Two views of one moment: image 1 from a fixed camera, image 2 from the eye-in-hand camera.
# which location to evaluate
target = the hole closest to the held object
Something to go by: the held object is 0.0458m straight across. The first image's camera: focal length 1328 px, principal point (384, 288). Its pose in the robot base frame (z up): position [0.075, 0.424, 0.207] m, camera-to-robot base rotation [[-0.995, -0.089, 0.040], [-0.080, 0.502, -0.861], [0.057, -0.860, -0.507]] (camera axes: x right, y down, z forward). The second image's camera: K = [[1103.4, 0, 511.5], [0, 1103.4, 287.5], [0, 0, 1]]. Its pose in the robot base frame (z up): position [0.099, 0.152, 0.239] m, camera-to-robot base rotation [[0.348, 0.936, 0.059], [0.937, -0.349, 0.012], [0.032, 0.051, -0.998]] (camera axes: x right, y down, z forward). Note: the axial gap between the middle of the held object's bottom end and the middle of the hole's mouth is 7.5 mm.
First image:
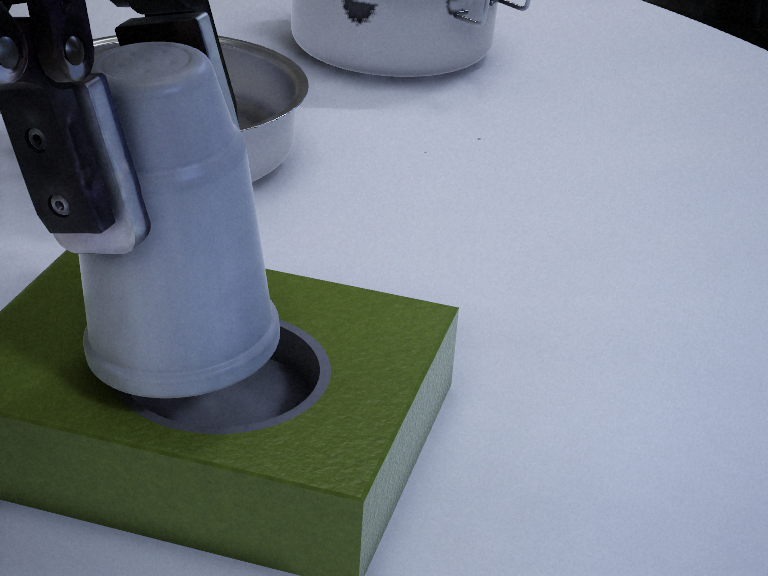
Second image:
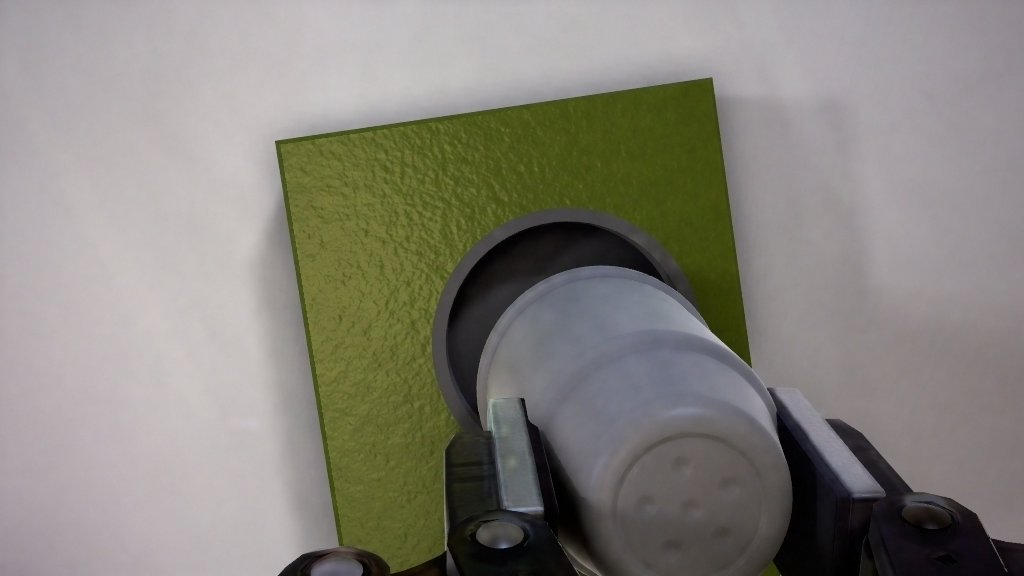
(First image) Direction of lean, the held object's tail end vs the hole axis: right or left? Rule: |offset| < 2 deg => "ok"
left
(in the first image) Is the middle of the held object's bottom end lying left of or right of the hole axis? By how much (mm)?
9 mm left
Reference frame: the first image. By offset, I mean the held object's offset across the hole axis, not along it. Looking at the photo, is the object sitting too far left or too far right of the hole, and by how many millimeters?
Too far left, 9 mm
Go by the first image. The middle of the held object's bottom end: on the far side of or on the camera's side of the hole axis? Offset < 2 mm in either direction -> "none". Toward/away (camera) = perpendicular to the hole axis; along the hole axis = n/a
none
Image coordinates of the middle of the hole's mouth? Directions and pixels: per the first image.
(221, 367)
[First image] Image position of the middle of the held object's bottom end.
(183, 343)
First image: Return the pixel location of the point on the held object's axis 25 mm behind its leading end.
(171, 252)
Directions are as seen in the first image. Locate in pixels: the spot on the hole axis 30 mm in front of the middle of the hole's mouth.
(221, 259)
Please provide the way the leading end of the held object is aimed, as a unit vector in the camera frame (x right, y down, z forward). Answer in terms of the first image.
[0.04, 0.85, 0.52]
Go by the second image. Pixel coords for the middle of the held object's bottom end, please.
(597, 385)
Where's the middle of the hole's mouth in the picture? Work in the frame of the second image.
(567, 343)
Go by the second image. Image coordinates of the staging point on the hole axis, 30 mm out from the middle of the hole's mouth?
(582, 361)
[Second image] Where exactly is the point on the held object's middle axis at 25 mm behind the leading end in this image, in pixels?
(622, 418)
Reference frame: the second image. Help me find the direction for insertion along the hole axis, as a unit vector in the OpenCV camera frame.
[-0.03, -0.05, 1.00]
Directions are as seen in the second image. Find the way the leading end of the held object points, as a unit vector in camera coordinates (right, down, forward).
[-0.08, -0.13, 0.99]
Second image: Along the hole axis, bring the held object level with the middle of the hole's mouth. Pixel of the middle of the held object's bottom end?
(593, 380)
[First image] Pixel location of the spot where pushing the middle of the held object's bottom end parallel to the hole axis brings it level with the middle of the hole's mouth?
(184, 369)
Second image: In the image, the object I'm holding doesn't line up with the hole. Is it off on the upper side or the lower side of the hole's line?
lower
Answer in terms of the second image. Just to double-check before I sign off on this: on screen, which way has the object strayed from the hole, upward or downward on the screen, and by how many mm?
Downward, 7 mm
